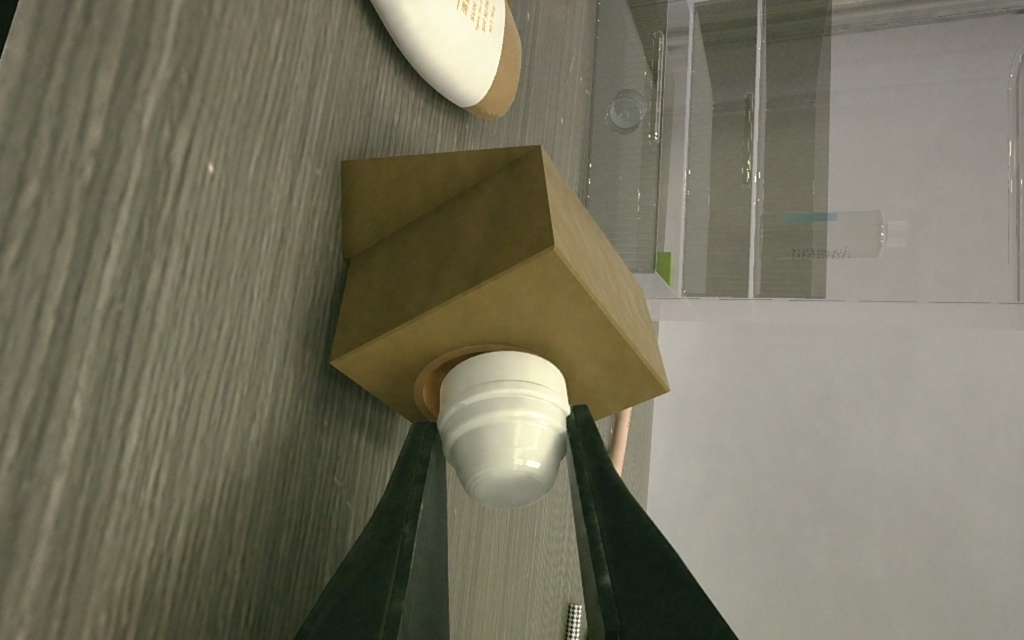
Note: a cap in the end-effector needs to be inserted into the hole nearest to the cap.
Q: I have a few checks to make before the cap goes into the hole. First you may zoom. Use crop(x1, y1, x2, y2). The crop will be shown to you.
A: crop(270, 170, 570, 470)
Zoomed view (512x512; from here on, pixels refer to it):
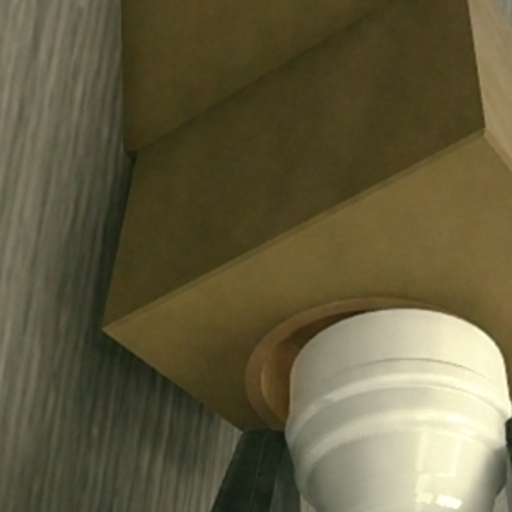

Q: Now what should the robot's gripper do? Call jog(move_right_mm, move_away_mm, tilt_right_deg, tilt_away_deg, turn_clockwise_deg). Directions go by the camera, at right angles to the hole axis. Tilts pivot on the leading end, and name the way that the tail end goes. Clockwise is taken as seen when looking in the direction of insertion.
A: jog(-3.8, 6.0, -1, -1, 0)

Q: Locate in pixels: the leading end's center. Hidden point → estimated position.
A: [397, 377]

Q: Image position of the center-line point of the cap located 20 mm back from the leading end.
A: [404, 487]

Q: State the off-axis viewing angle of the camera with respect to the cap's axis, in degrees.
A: 53°

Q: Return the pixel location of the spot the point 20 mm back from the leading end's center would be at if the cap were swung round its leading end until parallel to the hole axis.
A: [402, 486]

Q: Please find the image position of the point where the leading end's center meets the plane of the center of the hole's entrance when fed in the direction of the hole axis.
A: [397, 359]
